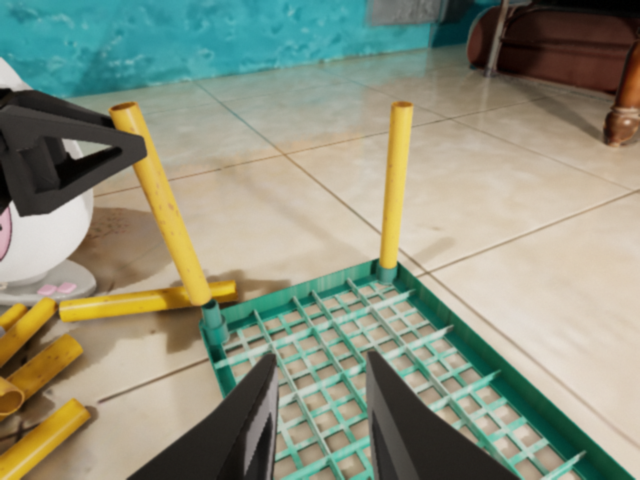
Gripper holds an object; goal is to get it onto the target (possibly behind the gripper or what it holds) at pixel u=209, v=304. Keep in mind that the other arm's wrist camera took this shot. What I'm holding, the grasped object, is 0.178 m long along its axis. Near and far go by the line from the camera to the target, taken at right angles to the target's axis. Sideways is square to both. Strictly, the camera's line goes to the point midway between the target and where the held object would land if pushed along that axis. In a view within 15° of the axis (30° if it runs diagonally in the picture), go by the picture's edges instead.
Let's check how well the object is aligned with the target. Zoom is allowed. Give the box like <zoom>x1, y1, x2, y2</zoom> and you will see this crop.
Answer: <zoom>140, 230, 240, 330</zoom>
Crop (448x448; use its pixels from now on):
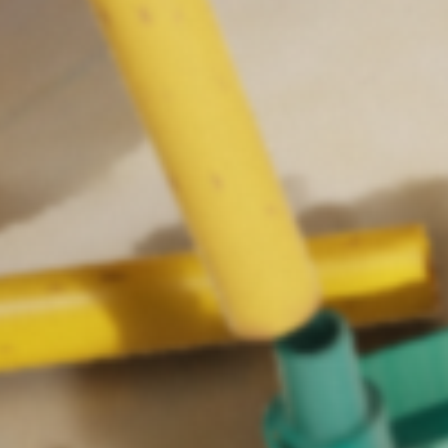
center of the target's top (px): (310, 334)
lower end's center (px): (275, 305)
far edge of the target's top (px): (305, 310)
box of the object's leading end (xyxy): [228, 273, 322, 339]
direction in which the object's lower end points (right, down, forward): [0.14, 0.81, 0.57]
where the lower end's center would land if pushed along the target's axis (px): (280, 327)
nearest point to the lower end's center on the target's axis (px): (306, 312)
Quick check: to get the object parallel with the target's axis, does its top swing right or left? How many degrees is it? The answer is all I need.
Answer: 7° right
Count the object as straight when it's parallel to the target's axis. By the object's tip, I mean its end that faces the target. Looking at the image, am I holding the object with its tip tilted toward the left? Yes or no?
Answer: No
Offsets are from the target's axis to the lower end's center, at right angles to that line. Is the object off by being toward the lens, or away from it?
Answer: Away from the lens, 4.6 mm.
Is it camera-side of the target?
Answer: No.
